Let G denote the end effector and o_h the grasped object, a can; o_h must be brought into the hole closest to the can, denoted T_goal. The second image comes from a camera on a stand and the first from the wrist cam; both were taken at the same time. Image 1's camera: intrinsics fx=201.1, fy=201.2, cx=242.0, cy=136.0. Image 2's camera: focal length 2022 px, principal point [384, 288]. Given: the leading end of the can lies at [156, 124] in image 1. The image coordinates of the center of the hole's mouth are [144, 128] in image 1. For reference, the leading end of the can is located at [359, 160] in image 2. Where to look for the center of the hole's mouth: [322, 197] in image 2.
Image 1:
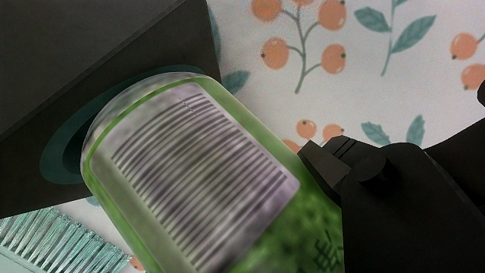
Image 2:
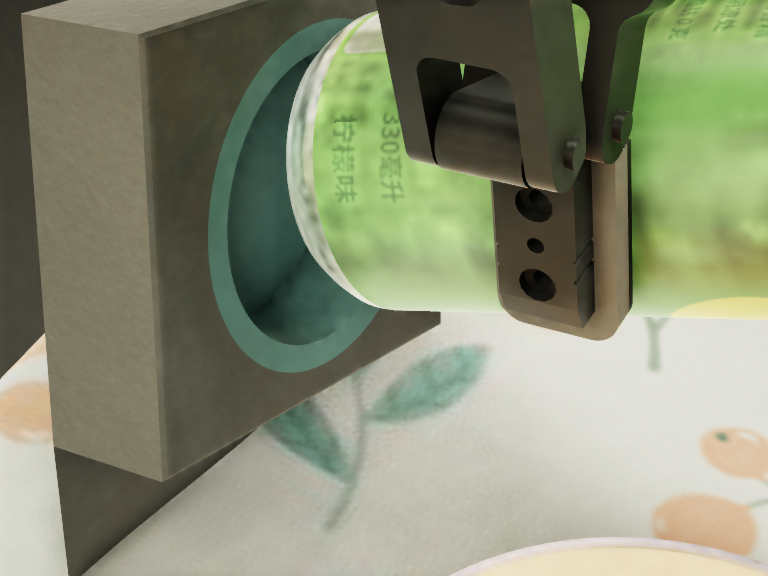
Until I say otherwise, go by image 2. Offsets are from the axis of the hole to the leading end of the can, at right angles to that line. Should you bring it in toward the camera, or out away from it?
In toward the camera
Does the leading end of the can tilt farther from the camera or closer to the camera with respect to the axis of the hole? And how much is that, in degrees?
1° farther
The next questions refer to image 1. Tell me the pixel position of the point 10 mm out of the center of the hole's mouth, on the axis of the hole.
[159, 145]
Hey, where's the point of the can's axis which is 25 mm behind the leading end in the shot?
[196, 169]
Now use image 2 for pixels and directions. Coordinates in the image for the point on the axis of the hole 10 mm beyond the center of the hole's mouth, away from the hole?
[365, 206]
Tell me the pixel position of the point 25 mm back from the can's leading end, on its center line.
[470, 158]
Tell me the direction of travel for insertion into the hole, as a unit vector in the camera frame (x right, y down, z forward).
[-0.82, -0.20, 0.54]
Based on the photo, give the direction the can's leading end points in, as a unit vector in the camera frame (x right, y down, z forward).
[-0.83, -0.02, 0.56]
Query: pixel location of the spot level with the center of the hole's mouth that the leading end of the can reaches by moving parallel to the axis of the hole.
[340, 157]
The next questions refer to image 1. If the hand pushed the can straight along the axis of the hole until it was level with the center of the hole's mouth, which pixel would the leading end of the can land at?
[148, 115]
